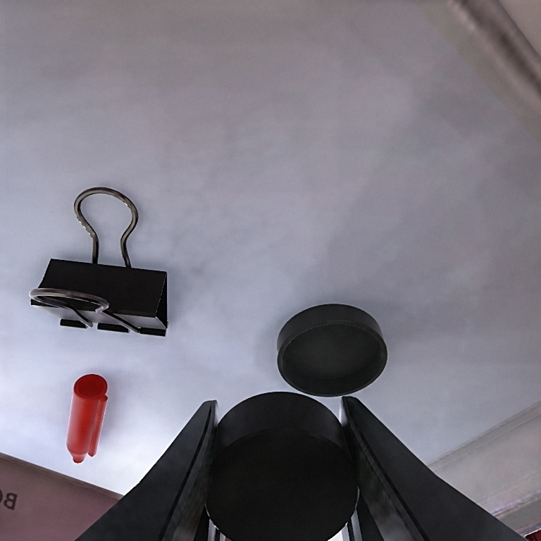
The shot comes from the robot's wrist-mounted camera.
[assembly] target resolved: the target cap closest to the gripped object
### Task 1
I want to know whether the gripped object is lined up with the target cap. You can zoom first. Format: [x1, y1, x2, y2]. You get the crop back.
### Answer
[70, 211, 400, 541]
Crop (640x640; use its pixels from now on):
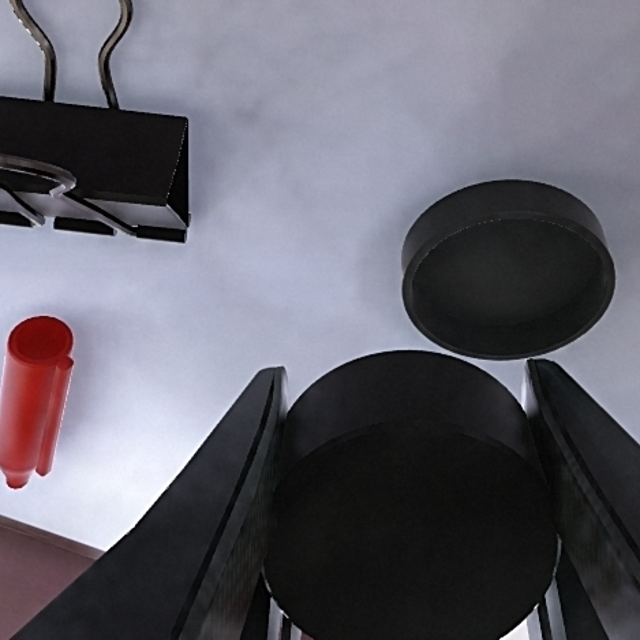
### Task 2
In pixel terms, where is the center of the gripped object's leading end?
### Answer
(405, 463)
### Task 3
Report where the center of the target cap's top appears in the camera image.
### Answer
(508, 293)
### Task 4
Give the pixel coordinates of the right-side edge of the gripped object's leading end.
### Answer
(536, 449)
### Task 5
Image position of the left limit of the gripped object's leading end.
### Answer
(274, 477)
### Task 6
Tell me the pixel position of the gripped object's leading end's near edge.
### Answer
(388, 348)
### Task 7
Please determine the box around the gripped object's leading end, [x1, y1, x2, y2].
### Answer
[273, 348, 536, 568]
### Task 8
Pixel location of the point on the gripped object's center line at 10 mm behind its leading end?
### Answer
(409, 530)
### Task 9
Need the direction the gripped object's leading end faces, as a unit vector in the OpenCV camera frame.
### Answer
[-0.02, -0.28, 0.96]
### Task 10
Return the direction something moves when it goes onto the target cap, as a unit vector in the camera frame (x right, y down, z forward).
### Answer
[0.00, -0.56, 0.83]
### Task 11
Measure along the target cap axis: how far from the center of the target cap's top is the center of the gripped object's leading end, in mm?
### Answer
26 mm
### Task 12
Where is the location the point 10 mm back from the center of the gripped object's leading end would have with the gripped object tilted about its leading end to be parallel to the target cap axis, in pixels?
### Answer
(406, 549)
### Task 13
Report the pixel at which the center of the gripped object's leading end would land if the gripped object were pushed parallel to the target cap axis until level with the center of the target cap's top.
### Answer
(402, 296)
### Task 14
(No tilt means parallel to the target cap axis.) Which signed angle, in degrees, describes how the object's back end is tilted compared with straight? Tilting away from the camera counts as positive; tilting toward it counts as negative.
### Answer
-18°
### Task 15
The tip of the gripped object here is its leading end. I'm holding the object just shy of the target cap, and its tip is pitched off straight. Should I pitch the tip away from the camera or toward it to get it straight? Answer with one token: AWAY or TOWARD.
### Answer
TOWARD
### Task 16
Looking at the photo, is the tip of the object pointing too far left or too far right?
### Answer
It's pointing too far left.
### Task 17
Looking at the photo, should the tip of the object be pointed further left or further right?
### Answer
It should be pointed further right.
